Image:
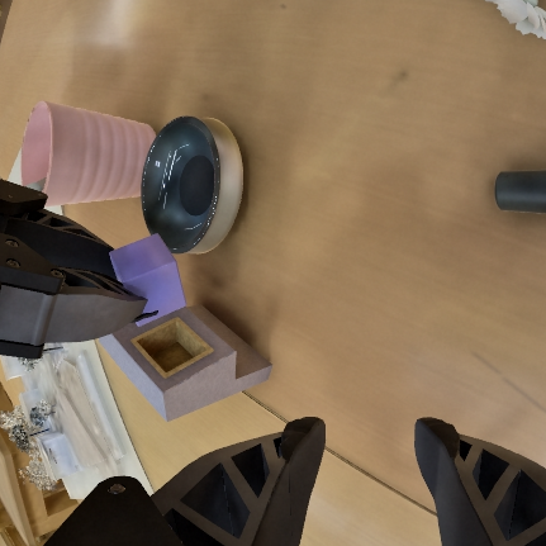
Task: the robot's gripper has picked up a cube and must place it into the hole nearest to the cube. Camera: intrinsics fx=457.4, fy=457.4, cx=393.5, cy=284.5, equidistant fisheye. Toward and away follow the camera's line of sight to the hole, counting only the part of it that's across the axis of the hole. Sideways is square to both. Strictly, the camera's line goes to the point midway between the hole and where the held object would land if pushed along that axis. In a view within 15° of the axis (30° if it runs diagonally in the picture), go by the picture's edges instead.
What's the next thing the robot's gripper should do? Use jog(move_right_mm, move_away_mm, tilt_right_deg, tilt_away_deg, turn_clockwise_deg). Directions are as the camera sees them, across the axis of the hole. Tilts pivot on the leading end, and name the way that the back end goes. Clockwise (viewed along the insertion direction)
jog(8.2, 4.1, 11, 2, -13)
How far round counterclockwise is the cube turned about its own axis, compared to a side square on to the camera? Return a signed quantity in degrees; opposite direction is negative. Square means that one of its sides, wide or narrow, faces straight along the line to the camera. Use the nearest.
8
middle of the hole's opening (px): [171, 345]
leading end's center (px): [153, 300]
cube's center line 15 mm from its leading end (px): [147, 277]
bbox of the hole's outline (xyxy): [136, 321, 207, 373]
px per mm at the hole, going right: 1.7
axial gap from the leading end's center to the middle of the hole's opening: 3.69 cm
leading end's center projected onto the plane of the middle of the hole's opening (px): [158, 351]
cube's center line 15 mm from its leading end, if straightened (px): [152, 276]
